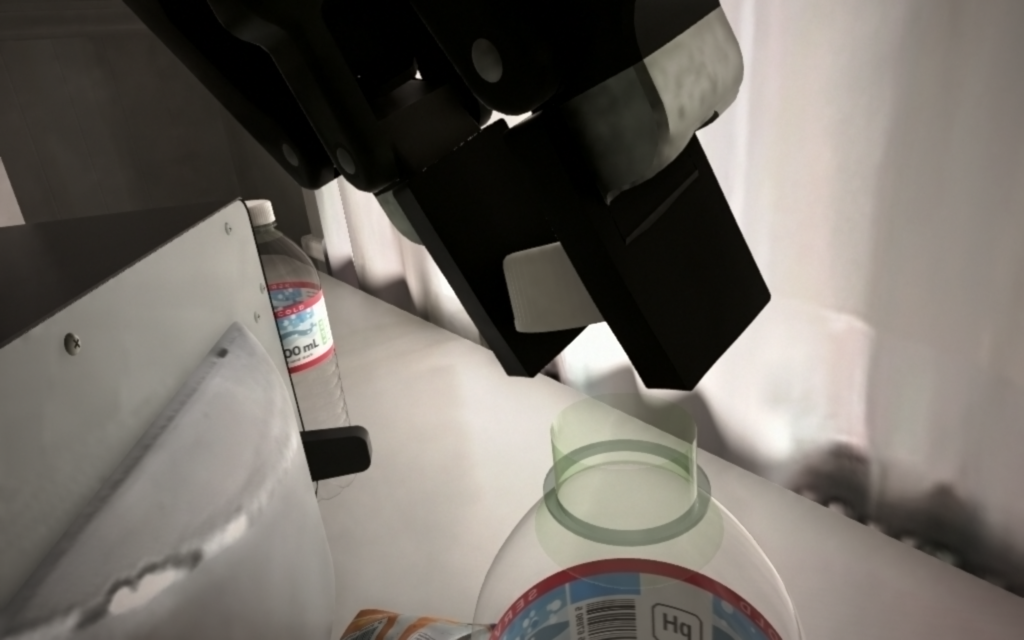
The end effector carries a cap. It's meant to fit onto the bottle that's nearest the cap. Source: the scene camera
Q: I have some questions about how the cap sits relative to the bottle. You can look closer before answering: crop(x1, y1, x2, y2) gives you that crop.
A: crop(430, 150, 880, 600)
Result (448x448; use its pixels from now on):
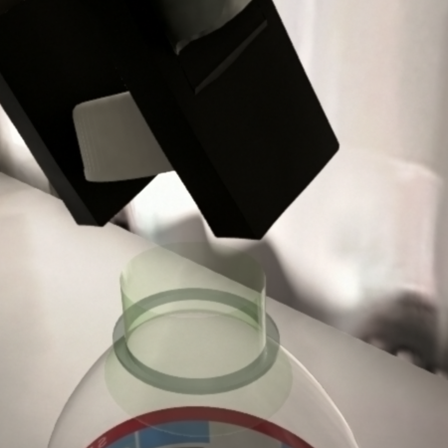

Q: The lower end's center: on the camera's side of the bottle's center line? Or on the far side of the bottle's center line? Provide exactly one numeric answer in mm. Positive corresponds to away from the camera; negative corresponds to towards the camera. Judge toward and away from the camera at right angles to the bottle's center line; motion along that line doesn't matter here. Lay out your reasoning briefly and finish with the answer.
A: Lower end at (174, 158), bottle at (194, 331)
Gap along the axis ≈ 32.7 mm
Pushed straight on, it lands at (182, 336)
Its miss has a component of 5.3 px towards the camera
Scale that way ≈ 3.57 px/mm
Offset = 5.3 / 3.57 = 1.5 mm
Answer: -1.5

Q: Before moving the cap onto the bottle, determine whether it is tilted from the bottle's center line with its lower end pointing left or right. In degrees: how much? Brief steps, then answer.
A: Lower end at (174, 158)
10 mm back along its center line: (160, 93)
If it were straight, that would be at (171, 94)
The difference has a component of 11.2 px left
At about 6.8 px/mm, that's 11.2 / 6.8 = 1.6 mm
Its top leans asin(1.6 / 10) = 9° that way, so its lower end points right
Answer: Right, 9°

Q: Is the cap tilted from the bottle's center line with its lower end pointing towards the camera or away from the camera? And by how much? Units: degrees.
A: Towards, 13°
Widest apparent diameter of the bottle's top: 167 px
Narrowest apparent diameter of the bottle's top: 100 px
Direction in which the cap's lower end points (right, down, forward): [0.23, 0.97, 0.11]
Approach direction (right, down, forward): [0.10, 0.93, 0.36]
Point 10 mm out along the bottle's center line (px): (191, 281)
